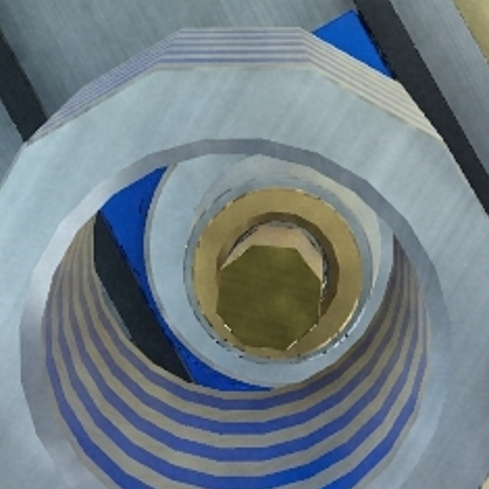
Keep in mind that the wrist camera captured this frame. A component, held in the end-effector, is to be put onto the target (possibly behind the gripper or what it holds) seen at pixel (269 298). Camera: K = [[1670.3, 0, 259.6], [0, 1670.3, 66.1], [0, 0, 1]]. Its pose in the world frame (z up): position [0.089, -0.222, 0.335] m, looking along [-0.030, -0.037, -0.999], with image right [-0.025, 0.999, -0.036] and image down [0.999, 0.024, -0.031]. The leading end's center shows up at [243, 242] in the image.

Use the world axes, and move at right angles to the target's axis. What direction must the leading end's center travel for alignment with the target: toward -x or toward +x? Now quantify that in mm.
6.4 mm +x

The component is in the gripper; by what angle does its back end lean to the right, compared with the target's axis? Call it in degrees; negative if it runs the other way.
+2

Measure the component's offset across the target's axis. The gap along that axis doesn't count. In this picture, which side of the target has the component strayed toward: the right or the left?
It has strayed toward the left.

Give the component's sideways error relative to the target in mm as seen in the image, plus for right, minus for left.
-2.6 mm

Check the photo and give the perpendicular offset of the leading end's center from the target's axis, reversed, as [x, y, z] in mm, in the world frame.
[6.4, 2.8, 0.0]

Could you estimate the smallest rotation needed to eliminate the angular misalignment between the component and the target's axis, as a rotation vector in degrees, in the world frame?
[2, -7, 0]

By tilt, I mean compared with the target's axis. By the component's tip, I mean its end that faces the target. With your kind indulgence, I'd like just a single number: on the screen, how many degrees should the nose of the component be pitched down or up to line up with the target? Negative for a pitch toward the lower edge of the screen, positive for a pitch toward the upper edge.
-7°

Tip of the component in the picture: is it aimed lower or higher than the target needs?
higher

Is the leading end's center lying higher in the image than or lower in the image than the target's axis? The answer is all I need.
higher

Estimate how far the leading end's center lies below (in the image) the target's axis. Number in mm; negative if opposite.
-6.5

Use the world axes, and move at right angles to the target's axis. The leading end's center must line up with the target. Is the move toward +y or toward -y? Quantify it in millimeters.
2.8 mm +y

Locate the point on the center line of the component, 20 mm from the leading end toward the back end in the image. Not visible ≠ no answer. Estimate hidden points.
[240, 285]

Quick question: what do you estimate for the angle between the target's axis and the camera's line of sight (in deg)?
6

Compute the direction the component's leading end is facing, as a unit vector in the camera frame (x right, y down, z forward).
[0.00, -0.09, 1.00]

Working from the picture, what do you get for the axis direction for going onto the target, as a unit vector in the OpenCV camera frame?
[0.04, 0.03, 1.00]

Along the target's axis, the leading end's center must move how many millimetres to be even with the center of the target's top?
Can't tell exactly from nearly end-on: about 0 to 19 mm. A look from the side would help.

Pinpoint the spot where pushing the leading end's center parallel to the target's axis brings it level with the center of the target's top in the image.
[245, 238]

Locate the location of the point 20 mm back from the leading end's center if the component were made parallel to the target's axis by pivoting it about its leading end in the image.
[233, 258]
